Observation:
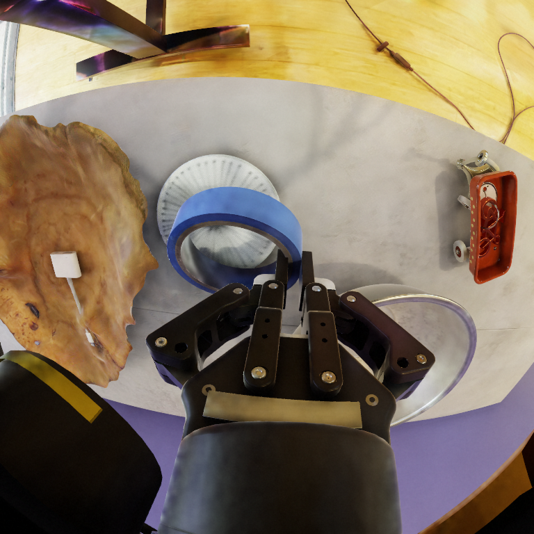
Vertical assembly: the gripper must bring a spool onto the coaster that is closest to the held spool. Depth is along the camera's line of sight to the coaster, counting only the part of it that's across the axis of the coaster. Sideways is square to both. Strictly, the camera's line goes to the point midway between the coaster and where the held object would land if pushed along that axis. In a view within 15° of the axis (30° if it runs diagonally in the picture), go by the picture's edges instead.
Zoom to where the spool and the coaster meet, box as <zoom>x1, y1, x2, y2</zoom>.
<zoom>90, 90, 360, 360</zoom>
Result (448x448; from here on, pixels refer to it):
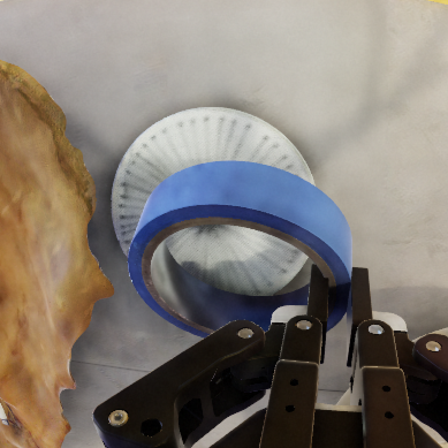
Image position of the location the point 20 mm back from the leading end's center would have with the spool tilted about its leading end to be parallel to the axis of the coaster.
(238, 265)
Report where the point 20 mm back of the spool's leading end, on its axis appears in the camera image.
(237, 282)
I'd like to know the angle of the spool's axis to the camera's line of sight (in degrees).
49.3°
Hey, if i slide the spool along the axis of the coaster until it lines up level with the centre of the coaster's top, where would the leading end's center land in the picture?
(250, 228)
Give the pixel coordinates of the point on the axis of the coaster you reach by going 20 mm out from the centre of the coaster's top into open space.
(201, 231)
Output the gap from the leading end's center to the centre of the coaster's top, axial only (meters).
0.022 m
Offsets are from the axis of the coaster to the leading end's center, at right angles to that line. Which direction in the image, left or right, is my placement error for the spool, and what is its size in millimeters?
Right, 20 mm
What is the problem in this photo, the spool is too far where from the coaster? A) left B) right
B
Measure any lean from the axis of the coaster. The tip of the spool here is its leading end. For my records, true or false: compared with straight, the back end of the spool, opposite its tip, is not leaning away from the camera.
False
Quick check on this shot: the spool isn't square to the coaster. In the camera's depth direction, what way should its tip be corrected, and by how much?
Away from the camera, 24.5°
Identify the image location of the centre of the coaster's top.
(210, 216)
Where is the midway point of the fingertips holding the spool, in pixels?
(338, 285)
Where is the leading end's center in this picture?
(245, 246)
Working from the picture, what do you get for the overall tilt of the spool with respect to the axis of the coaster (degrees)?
25.5°
